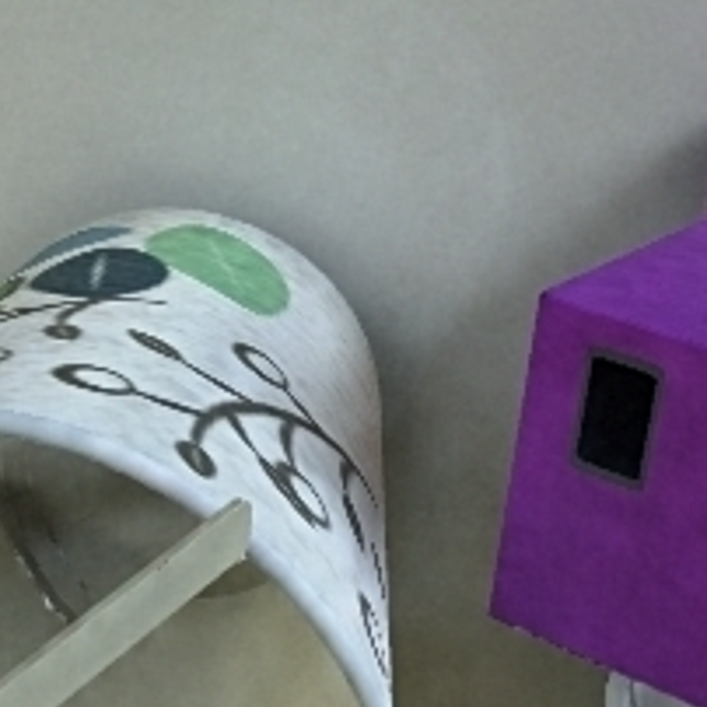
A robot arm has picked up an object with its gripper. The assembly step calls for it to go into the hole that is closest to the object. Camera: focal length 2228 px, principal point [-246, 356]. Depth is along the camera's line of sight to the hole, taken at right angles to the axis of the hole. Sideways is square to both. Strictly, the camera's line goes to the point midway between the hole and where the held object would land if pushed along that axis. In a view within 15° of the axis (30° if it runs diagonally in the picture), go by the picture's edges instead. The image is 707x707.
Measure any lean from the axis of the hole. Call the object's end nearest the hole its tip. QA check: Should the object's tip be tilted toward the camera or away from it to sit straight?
The tip should be tilted 7° toward the camera.
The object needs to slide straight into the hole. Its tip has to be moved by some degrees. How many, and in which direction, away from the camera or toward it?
7 degrees, toward the camera.
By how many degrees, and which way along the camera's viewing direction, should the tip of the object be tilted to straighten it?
7° toward the camera
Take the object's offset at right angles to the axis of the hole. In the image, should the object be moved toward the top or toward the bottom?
Bottom
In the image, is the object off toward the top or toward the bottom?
Top
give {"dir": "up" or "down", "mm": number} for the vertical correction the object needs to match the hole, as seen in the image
{"dir": "down", "mm": 7.3}
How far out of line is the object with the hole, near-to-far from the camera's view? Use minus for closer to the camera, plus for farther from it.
+6.6 mm
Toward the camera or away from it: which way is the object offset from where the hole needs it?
Away
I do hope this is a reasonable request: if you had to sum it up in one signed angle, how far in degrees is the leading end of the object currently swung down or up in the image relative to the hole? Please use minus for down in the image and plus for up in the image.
+7°
